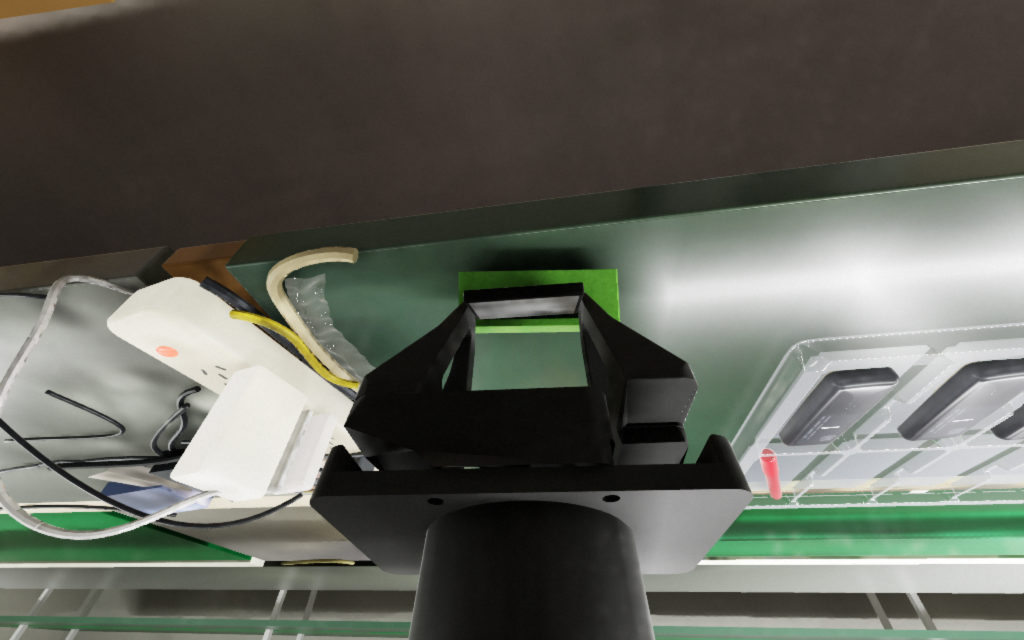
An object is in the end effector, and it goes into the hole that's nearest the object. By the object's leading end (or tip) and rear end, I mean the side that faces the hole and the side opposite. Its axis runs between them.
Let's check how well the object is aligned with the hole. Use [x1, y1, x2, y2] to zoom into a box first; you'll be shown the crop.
[420, 190, 620, 390]
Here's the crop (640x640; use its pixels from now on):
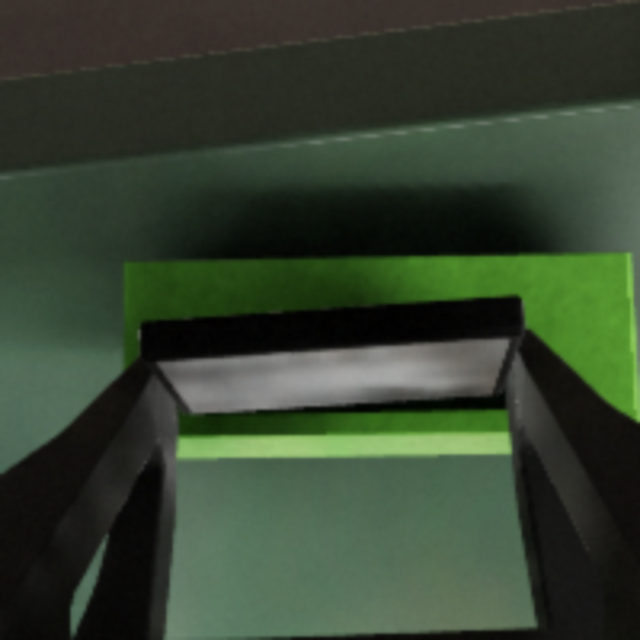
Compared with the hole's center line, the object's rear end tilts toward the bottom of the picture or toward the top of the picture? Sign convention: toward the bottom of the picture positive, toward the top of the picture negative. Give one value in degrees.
-4
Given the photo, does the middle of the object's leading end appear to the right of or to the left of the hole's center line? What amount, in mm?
left, 2.0 mm
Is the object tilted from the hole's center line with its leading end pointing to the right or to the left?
right
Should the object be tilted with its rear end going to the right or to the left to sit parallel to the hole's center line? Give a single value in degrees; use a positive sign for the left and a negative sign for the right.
-3
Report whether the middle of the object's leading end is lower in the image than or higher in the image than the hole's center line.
lower
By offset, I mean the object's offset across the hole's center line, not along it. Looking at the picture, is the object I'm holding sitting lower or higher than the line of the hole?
lower
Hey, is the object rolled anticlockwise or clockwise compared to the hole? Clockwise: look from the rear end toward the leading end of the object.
anticlockwise
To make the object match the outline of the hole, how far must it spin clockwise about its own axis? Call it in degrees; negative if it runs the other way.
2
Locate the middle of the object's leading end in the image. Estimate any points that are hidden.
[340, 388]
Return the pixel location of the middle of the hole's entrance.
[352, 385]
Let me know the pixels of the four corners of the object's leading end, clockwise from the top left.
[181, 382], [501, 361], [504, 395], [182, 416]
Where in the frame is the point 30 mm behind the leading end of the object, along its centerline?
[330, 333]
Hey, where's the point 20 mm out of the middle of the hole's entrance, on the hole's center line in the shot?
[356, 360]
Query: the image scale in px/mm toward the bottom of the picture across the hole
6.1
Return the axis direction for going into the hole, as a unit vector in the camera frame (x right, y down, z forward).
[0.02, 0.16, 0.99]
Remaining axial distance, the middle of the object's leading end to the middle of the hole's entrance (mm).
Hard to tell from nearly end-on: about 0 to 16 mm. A side view would help.
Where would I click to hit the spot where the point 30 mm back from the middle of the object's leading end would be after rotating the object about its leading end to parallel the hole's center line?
[343, 348]
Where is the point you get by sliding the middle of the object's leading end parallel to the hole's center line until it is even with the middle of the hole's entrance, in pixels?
[340, 391]
